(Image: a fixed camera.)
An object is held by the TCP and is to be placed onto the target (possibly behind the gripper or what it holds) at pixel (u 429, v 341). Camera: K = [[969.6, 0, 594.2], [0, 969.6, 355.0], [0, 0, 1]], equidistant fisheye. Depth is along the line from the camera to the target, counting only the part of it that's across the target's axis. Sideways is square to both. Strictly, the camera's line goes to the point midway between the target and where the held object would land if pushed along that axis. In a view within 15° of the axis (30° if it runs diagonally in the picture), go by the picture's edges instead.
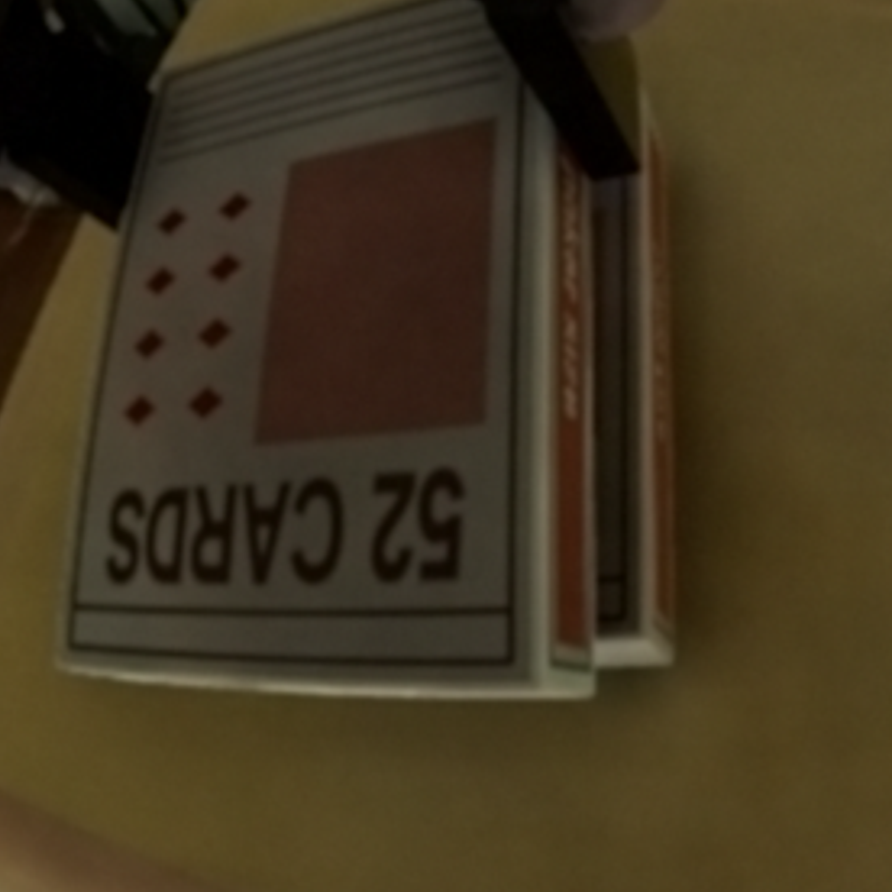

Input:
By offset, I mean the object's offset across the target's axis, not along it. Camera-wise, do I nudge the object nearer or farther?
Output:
farther

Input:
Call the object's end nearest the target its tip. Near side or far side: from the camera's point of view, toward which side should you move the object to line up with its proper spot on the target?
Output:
Far side

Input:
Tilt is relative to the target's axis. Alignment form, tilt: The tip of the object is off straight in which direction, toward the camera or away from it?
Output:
The tip is off straight by 4° away from the camera.

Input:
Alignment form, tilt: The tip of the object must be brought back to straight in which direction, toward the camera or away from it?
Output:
The tip must be brought back 4° toward the camera.

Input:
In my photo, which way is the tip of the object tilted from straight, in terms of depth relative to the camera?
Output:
Away from the camera

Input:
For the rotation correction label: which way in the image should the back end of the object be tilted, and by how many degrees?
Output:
Right, 6°

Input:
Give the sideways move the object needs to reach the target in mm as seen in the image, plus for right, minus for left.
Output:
+8.5 mm

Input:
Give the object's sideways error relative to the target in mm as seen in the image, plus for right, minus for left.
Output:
-8.5 mm
